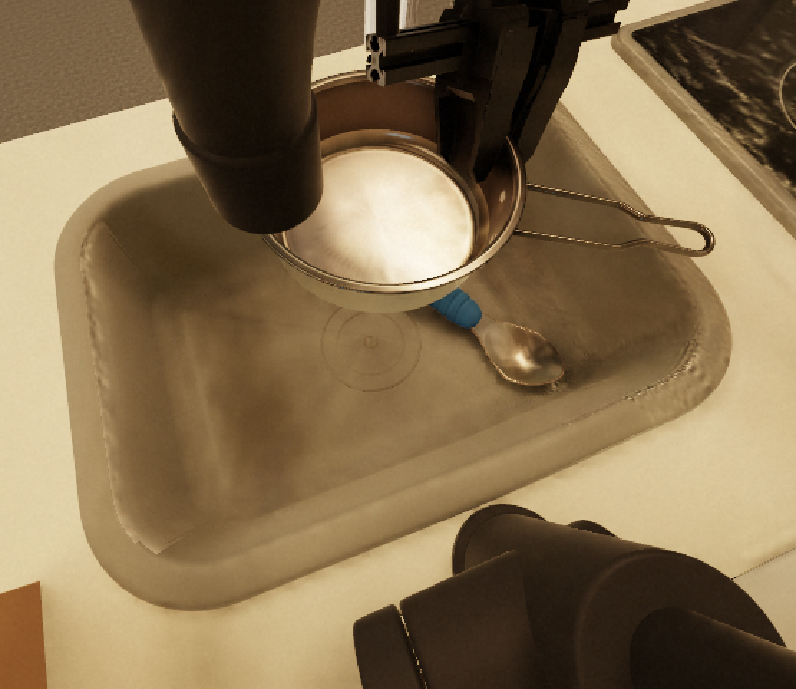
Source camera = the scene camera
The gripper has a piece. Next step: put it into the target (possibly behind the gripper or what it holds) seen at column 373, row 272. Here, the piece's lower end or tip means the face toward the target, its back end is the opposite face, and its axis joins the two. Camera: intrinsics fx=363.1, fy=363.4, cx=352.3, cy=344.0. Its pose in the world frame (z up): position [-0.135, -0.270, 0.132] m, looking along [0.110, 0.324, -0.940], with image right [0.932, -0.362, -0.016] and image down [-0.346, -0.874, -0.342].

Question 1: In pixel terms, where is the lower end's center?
(377, 221)
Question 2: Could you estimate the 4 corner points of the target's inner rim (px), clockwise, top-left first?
(65, 205), (517, 70), (746, 354), (124, 621)
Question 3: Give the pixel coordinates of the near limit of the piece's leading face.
(371, 312)
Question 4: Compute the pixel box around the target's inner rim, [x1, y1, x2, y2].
[65, 70, 746, 621]
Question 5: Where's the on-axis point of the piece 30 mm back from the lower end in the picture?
(383, 163)
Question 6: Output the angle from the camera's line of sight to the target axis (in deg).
31.2°
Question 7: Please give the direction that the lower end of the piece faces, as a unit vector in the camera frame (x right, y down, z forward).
[-0.01, 0.34, 0.94]
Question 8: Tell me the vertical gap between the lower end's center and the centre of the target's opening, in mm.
1.3 mm
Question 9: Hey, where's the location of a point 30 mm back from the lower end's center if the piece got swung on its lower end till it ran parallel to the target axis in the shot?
(381, 163)
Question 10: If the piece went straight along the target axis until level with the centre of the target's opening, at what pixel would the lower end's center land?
(377, 223)
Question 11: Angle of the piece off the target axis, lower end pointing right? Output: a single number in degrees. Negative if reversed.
-1.3
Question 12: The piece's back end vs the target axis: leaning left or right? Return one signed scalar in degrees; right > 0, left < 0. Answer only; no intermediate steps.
+1.3
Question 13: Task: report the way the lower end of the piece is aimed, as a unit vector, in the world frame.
[-0.02, 0.01, -1.00]
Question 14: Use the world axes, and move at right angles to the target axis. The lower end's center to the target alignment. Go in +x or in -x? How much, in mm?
-x, 10.7 mm
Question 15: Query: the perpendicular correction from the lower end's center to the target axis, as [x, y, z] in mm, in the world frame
[-10.7, -21.4, 0.0]
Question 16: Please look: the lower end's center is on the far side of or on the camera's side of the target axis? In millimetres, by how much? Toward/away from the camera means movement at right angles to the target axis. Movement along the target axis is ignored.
Far side, 23.9 mm
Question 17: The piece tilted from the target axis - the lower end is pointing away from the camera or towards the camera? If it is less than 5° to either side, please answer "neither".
neither
